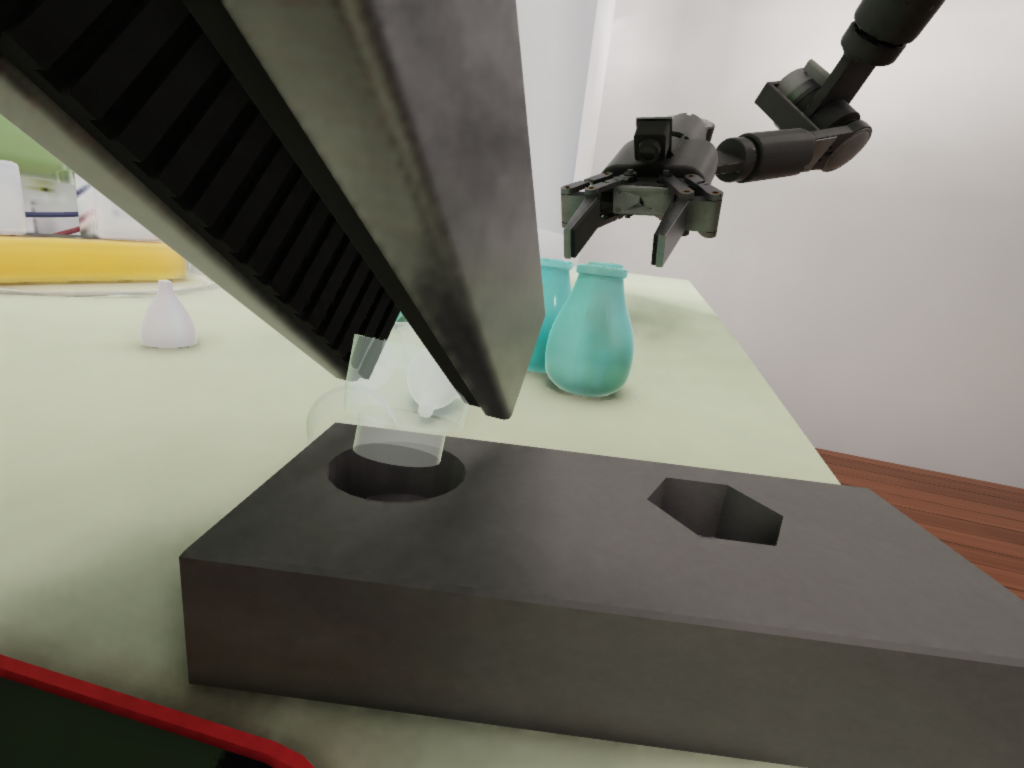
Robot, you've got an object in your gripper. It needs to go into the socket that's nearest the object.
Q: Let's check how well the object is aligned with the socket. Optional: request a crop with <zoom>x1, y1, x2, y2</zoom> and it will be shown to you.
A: <zoom>220, 300, 520, 600</zoom>
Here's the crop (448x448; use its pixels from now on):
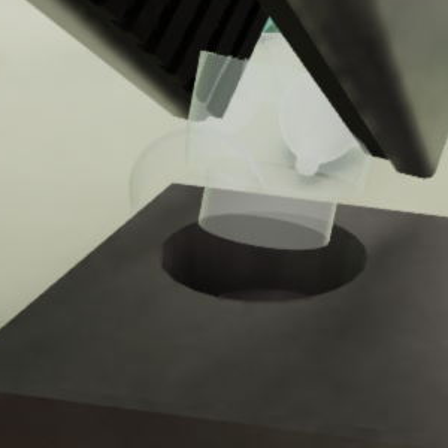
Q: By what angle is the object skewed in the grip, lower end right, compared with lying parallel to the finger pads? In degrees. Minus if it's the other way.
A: 0
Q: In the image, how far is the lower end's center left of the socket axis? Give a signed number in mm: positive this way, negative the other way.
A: 0.3
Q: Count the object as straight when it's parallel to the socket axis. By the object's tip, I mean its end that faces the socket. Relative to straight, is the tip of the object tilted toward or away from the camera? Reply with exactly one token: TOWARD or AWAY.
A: TOWARD
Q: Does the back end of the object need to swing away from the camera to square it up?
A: No
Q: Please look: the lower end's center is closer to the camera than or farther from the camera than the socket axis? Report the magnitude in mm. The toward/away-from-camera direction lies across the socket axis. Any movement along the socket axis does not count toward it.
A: closer, 0.1 mm
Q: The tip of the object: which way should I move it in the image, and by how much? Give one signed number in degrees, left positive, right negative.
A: -8°
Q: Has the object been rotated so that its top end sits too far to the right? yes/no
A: yes
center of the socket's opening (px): (266, 251)
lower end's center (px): (264, 230)
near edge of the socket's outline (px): (263, 302)
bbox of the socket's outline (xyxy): [158, 211, 367, 301]
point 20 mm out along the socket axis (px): (276, 74)
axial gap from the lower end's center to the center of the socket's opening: 2.5 mm
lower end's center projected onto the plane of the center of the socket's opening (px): (263, 251)
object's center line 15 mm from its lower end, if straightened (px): (271, 98)
